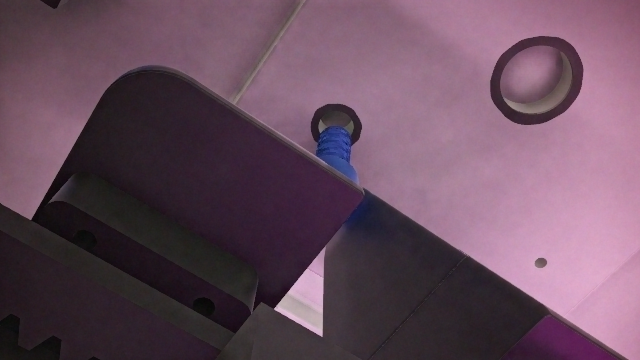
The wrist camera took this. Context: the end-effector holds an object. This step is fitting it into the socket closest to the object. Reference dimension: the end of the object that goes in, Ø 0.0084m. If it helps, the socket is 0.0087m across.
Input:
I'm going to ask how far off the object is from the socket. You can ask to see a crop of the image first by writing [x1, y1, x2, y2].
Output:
[290, 100, 390, 200]
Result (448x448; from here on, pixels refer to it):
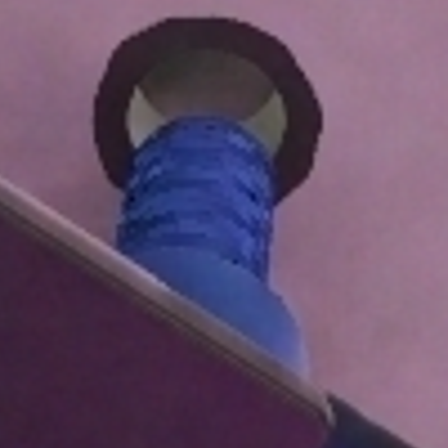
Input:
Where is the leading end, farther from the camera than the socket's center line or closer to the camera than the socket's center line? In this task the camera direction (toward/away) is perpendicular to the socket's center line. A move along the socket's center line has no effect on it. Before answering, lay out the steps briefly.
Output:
Leading end at (201, 181), socket at (206, 123)
Gap along the axis ≈ 1.1 mm
Pushed straight in, it lands at (201, 173)
Its miss has a component of 50.1 px farther from the camera
Scale that way ≈ 16.6 px/mm
Offset = 50.1 / 16.6 = 3.0 mm
=> Farther
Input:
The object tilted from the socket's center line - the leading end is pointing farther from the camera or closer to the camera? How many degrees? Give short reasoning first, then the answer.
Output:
Leading end at (201, 181)
10 mm back along its center line: (192, 267)
If it were straight, that would be at (199, 255)
The difference has a component of 12.9 px farther from the camera
At about 17.25 px/mm, that's 12.9 / 17.25 = 0.7 mm
Its tail end leans asin(0.7 / 10) = 4° that way, so its leading end points closer to the camera
=> 4° closer
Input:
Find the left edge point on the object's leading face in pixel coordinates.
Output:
(126, 178)
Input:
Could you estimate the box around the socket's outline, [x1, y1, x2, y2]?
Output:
[128, 49, 285, 196]
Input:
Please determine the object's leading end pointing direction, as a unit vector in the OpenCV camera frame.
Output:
[0.07, -0.51, 0.86]
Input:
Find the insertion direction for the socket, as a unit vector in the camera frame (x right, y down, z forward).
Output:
[0.03, -0.45, 0.89]
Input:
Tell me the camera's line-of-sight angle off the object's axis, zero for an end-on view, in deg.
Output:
27
